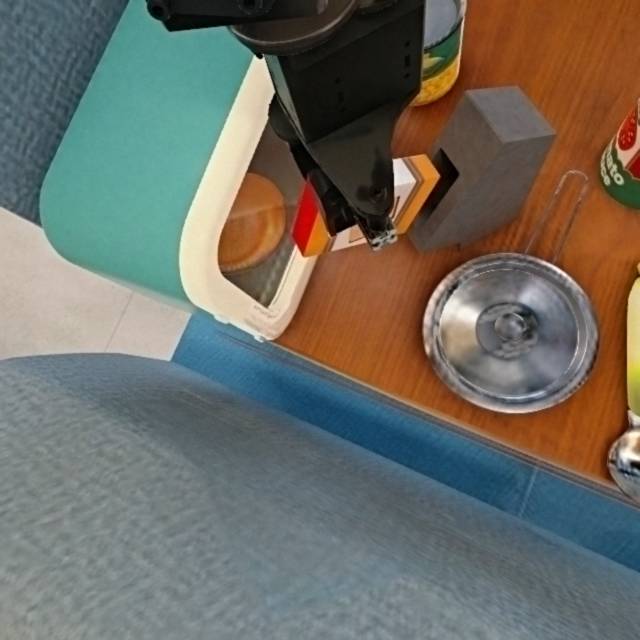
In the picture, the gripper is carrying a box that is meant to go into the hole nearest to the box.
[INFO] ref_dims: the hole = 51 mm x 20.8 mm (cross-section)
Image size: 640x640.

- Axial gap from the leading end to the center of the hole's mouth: 12.3 mm

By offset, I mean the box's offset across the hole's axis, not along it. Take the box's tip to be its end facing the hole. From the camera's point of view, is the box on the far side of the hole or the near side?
The near side

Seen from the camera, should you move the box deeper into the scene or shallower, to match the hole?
Deeper
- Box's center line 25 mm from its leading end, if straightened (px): (380, 203)
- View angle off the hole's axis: 49.3°
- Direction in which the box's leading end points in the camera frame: [0.88, -0.28, 0.38]

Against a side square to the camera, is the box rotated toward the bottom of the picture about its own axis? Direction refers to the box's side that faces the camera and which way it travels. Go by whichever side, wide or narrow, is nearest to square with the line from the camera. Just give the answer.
No
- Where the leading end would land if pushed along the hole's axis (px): (431, 192)
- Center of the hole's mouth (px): (428, 192)
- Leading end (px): (415, 195)
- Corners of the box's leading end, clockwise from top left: (426, 152), (442, 176), (406, 232), (393, 211)
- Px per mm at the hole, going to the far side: 1.1

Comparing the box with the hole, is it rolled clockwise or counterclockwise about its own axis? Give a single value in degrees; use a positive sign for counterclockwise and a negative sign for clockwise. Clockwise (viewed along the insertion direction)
1.0
